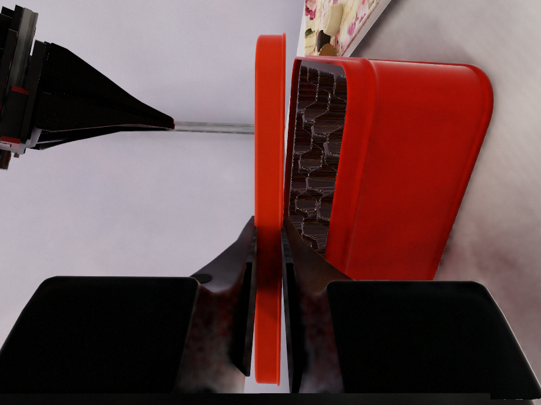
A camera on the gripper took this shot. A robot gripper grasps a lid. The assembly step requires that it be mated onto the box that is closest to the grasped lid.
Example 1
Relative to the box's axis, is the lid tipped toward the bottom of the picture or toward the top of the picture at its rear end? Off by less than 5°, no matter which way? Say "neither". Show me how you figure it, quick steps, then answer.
Leading end at (282, 192)
10 mm back along its center line: (270, 192)
If it were straight, that would be at (270, 192)
The difference has a component of 0.0 px toward the top of the picture
At about 1.27 px/mm, that's 0.0 / 1.27 = 0.0 mm
Its rear end leans asin(0.0 / 10) = 0° that way
So: neither
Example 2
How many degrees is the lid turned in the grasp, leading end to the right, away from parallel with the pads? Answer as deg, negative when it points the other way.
88
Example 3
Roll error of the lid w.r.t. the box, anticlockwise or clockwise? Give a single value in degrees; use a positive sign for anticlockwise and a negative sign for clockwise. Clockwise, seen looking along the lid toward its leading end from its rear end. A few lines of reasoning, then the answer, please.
Across its leading end, its midline runs from (280, 302) to (284, 67)
Matched to the box, that would run from (281, 283) to (285, 63)
So it's rolled about 15° anticlockwise
So: 15
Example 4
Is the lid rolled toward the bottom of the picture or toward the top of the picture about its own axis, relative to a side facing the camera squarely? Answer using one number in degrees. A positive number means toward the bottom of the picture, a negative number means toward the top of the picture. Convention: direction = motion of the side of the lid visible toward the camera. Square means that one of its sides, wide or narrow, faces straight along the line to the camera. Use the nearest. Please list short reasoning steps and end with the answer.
Across its leading end, its midline runs from (280, 302) to (284, 67)
Square to the camera, that would run from (280, 314) to (284, 75)
So it's rolled about 12° toward the bottom of the picture
So: 12
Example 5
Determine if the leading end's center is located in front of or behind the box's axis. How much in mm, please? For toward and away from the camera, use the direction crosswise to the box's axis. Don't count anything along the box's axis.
Can't tell exactly from this view: somewhere between 6.0 mm in front and 14.0 mm behind. A closer look or another angle would help.
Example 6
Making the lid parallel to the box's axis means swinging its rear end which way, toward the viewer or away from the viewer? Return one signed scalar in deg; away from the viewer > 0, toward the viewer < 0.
-6
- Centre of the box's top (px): (298, 183)
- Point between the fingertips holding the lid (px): (270, 216)
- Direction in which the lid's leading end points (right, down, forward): [1.00, 0.02, -0.02]
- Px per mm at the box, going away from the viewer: 0.2
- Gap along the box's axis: 12.4 mm
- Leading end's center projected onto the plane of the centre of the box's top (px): (298, 192)
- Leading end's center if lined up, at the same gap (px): (283, 183)
